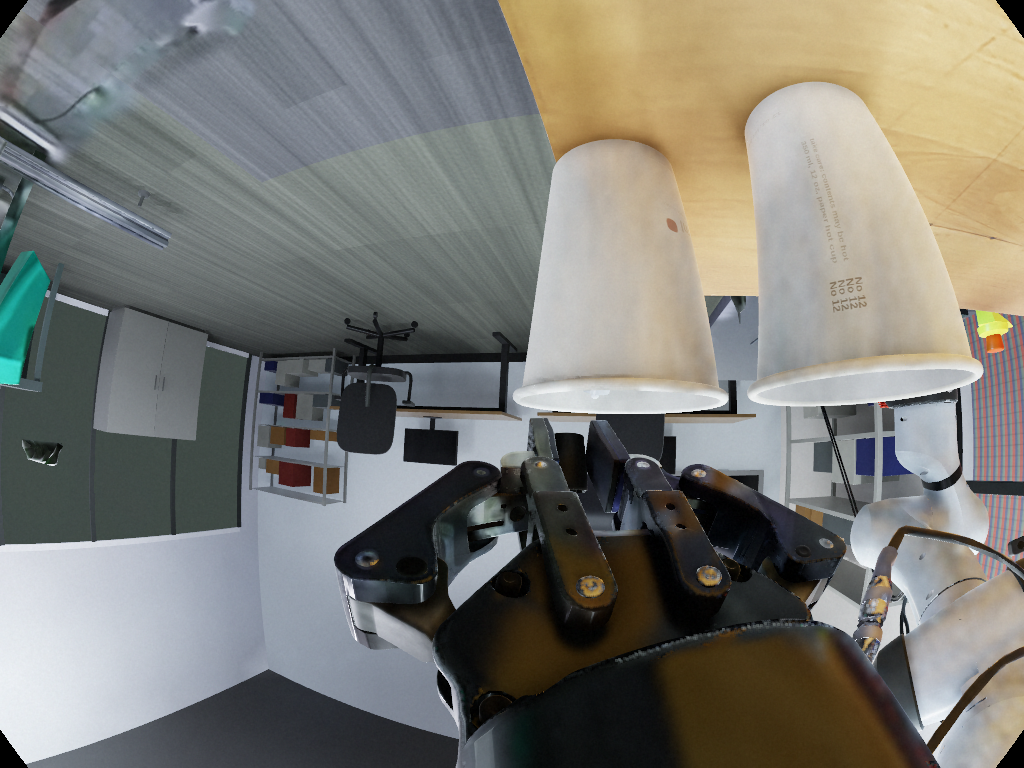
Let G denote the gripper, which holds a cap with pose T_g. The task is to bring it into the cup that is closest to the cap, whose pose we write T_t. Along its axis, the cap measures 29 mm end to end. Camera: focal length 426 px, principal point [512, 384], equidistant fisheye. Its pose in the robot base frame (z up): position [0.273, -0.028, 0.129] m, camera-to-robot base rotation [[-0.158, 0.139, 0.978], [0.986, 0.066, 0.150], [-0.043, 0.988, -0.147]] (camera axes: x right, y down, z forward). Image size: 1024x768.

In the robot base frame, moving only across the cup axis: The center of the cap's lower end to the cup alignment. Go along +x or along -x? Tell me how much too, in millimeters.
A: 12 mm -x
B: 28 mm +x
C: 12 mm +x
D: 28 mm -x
A

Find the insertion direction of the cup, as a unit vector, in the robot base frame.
[0.00, 0.00, -1.00]

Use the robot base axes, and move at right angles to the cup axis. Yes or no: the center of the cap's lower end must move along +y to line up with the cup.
Yes

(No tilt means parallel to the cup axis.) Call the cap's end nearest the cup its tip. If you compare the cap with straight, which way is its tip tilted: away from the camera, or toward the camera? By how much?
Away from the camera, 11.5 degrees

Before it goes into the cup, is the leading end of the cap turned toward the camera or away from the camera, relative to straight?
away

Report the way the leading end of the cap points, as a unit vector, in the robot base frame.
[0.20, 0.02, -0.98]

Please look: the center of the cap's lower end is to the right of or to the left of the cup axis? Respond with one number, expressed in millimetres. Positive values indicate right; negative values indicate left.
-23

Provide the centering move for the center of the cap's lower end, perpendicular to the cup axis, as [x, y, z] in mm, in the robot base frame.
[-12.3, 19.8, 0.0]

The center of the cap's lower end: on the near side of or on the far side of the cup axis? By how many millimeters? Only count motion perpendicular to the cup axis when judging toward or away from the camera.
Can't tell exactly from this view: somewhere between 4 mm to the near side and 10 mm to the far side. A closer look or another angle would help.

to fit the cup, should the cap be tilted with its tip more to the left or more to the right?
right
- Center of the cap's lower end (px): [565, 436]
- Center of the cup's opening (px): [620, 404]
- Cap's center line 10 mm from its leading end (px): [565, 459]
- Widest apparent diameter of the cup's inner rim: 200 px
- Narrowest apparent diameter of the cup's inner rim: 23 px
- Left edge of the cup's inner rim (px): [519, 402]
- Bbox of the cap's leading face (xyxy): [546, 431, 583, 440]
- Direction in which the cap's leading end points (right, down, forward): [0.03, -0.94, 0.35]
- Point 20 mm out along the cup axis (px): [619, 453]
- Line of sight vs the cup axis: 83.9°
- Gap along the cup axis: 13 mm
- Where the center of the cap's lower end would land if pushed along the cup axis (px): [566, 404]
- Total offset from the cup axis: 23 mm
